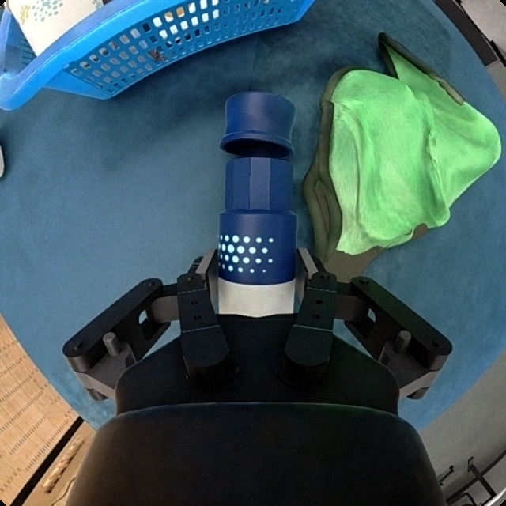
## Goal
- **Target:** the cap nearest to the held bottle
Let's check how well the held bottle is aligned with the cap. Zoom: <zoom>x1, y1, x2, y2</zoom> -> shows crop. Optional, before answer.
<zoom>170, 70, 420, 320</zoom>
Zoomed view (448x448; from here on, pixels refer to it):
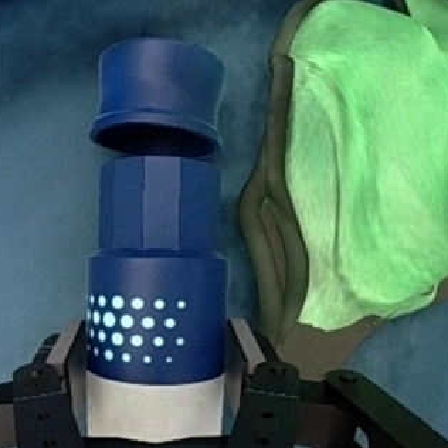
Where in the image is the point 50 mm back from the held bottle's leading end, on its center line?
(157, 313)
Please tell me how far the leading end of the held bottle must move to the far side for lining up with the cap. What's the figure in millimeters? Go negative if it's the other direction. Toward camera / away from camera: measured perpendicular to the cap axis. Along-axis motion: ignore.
5.3
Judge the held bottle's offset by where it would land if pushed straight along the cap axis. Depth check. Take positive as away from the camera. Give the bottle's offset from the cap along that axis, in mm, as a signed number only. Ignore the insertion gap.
-5.3
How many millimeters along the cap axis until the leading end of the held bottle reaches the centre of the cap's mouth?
10.8 mm
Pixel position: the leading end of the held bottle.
(160, 169)
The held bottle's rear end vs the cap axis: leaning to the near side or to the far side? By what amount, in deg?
0°
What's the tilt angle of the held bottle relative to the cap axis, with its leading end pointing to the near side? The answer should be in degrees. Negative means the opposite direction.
0
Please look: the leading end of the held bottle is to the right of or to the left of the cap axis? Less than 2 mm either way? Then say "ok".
right
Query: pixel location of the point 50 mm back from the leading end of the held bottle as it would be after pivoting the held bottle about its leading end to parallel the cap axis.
(146, 312)
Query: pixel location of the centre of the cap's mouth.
(155, 143)
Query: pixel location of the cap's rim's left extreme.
(95, 139)
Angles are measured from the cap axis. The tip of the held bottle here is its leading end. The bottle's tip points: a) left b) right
a
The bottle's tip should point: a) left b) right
b
